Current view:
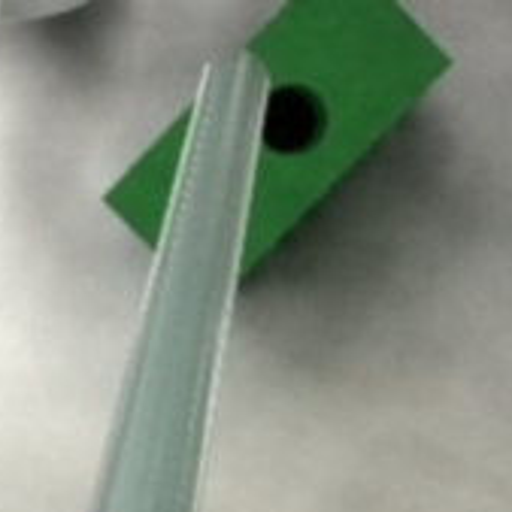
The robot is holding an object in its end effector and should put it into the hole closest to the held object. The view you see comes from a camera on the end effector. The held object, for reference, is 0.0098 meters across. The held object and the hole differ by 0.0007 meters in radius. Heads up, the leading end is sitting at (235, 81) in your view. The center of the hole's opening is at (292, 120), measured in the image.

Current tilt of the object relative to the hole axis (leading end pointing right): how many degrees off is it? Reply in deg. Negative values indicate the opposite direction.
4

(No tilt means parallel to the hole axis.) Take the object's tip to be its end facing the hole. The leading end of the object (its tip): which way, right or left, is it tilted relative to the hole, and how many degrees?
Right, 4°

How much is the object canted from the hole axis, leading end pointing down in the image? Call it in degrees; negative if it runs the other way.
-19

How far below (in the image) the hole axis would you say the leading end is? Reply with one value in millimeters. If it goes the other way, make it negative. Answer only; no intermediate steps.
-5.5

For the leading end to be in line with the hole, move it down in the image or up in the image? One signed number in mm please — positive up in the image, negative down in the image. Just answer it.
-5.5

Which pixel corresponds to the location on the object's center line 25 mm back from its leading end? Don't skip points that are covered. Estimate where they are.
(223, 138)

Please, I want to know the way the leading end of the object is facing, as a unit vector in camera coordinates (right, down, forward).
[0.12, -0.54, 0.83]

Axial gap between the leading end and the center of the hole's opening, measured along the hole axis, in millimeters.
Unclear from nearly end-on: probably 0 to 27 mm. A side view would settle it.

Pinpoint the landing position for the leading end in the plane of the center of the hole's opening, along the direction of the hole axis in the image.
(235, 84)
